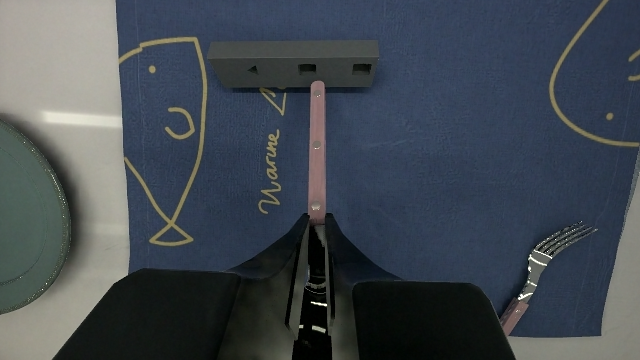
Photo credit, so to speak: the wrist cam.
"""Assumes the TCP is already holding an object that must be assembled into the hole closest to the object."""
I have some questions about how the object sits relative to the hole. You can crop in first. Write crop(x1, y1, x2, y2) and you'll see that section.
crop(270, 10, 370, 110)
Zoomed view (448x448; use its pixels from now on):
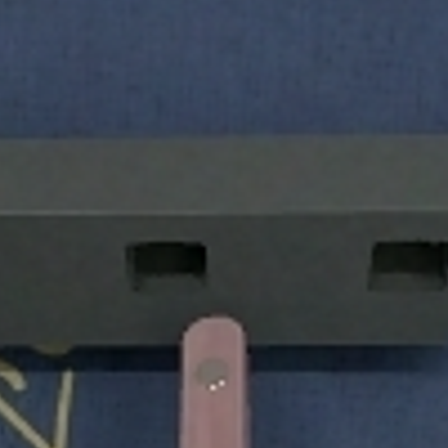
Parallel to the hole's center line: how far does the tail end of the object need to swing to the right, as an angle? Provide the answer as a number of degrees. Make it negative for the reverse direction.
-1
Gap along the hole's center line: 14.3 mm
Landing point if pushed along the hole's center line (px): (217, 271)
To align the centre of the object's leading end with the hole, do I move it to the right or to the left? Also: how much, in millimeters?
9.7 mm left
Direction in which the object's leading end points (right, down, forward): [0.01, -0.95, 0.31]
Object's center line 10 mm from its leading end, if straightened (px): (214, 372)
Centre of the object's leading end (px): (216, 329)
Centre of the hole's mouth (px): (167, 269)
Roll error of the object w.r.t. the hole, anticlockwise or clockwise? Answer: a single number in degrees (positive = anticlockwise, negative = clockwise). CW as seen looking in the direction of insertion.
6
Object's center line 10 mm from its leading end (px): (215, 373)
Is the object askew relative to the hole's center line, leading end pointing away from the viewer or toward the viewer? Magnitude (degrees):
2° toward
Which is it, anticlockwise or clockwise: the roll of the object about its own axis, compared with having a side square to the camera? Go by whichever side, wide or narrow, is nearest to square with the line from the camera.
Anticlockwise
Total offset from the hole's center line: 9.7 mm
